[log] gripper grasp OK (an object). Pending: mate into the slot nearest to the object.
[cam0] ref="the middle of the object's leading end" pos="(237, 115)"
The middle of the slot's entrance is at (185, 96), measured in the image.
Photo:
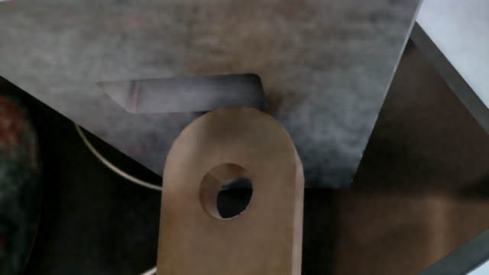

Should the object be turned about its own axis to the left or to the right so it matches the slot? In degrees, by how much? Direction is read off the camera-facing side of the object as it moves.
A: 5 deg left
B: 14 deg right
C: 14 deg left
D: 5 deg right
D
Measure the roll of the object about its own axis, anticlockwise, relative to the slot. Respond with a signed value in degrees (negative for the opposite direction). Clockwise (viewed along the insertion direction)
5
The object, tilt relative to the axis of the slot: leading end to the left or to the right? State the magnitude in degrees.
0 deg
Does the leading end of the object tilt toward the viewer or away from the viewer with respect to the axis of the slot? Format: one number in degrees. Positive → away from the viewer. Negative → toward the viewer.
1
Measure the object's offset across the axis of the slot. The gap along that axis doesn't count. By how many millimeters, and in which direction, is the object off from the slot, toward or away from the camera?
4.1 mm away from the camera
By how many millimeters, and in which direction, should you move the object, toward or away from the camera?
4.1 mm toward the camera
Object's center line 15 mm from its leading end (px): (232, 212)
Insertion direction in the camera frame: [0.04, -0.94, 0.34]
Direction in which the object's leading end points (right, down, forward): [0.04, -0.93, 0.35]
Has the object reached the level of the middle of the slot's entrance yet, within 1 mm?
Yes
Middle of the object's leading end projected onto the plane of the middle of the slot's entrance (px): (237, 111)
